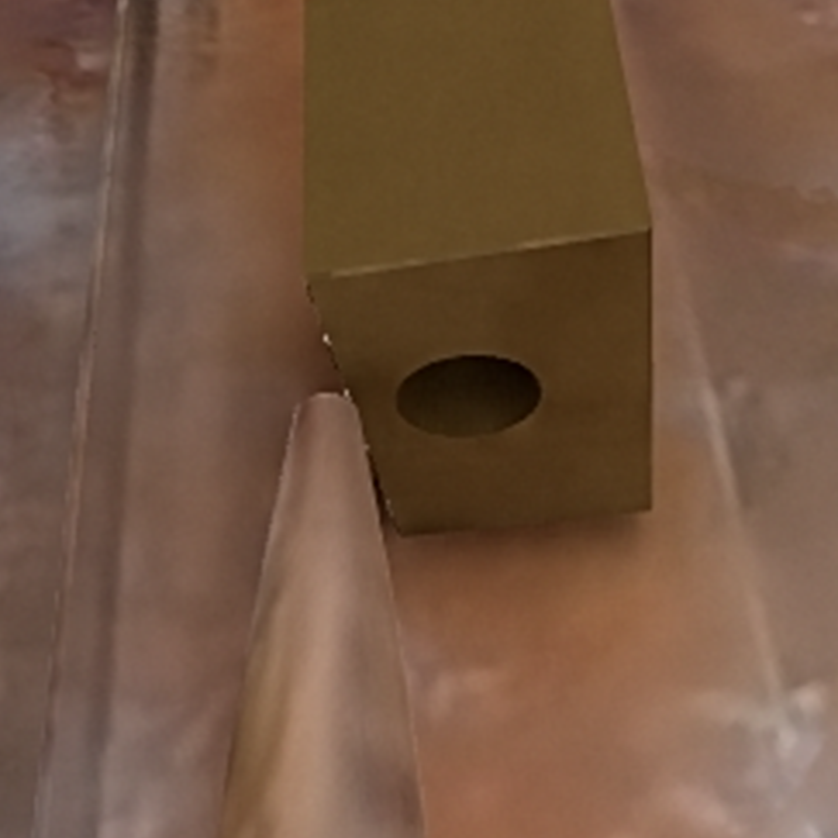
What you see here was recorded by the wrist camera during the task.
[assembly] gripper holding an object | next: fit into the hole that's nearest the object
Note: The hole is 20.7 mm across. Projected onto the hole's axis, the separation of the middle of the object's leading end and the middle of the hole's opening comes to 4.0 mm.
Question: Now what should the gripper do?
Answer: Shift the object 19.6 mm right and 6.8 mm to the far side. Then push it straight in.
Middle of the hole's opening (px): (467, 398)
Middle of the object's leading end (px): (326, 400)
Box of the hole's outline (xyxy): [394, 355, 541, 437]
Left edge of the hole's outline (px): (394, 401)
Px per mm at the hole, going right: 7.1
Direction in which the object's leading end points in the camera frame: [0.02, -0.84, 0.54]
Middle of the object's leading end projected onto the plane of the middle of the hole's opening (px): (326, 376)
